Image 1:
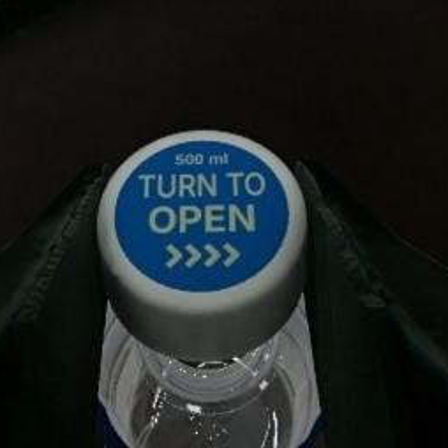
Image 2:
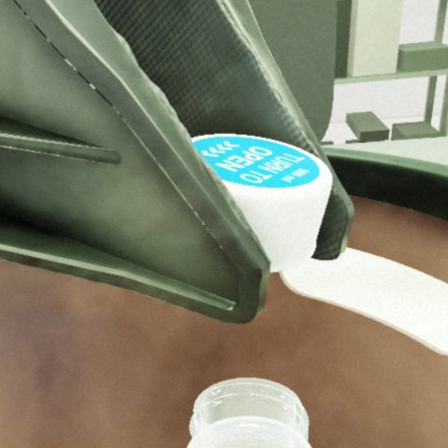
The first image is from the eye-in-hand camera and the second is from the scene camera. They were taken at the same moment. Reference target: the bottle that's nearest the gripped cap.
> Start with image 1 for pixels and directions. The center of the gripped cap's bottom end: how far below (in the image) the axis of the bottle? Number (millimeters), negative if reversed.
2.2

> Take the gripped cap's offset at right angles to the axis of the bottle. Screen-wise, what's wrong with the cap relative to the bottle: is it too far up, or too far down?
It's too far down on the screen.
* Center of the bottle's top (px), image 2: (247, 405)
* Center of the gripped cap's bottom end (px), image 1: (204, 263)
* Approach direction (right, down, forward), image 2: [0.11, 0.86, 0.49]
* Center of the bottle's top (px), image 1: (208, 310)
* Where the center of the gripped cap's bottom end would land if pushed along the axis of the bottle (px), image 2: (238, 403)

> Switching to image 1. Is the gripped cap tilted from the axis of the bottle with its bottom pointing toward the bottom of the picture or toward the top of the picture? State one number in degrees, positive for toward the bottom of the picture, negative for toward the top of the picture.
13.5

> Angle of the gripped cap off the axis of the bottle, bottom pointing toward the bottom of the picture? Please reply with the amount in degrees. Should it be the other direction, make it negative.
13.5

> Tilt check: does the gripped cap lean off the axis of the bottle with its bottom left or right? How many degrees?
Right, 0.9°
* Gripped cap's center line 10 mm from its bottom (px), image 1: (202, 229)
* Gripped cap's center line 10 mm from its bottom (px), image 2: (246, 185)
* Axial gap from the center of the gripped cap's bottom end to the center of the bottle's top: 41.9 mm
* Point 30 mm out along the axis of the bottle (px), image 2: (246, 288)
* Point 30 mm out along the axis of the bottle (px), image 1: (205, 269)
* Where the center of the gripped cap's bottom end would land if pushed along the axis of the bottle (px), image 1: (208, 322)
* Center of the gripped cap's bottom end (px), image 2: (235, 232)

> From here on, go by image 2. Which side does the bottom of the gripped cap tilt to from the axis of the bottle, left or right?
Left

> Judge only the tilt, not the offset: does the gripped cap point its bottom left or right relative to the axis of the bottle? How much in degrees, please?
Left, 12.0°
